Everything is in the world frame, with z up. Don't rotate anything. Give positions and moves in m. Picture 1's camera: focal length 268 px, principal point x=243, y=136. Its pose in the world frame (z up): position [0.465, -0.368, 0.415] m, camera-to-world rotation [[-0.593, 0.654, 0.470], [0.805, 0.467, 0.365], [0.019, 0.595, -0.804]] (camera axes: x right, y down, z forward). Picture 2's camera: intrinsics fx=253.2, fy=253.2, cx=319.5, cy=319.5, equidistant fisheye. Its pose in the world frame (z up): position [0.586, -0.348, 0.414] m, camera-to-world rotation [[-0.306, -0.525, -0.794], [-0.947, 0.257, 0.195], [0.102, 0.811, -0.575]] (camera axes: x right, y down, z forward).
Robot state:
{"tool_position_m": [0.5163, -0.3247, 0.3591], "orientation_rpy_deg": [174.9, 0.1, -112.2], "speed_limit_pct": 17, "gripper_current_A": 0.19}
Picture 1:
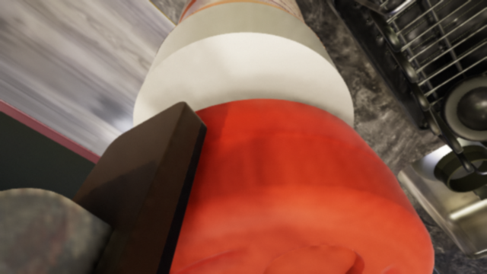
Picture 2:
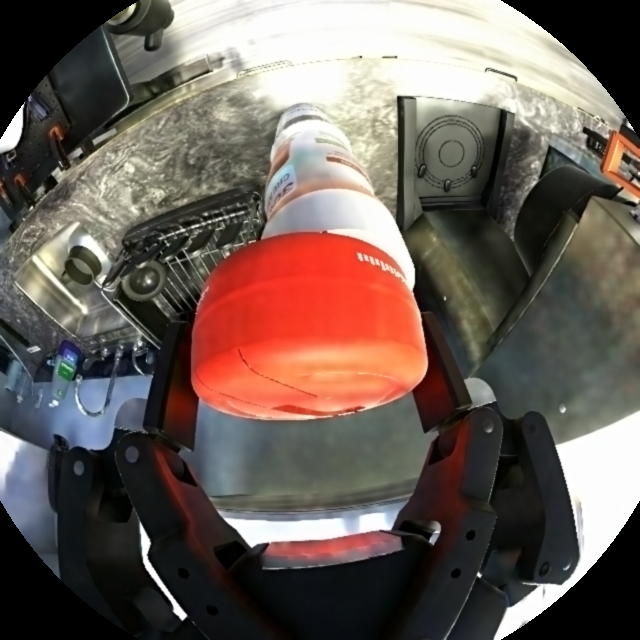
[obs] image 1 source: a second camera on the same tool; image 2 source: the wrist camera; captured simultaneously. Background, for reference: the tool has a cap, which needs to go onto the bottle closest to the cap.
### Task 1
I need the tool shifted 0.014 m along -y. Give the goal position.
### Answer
[0.5163, -0.3387, 0.3591]
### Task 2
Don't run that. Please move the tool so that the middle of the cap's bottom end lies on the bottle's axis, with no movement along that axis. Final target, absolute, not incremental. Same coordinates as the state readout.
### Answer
[0.5052, -0.3360, 0.3591]
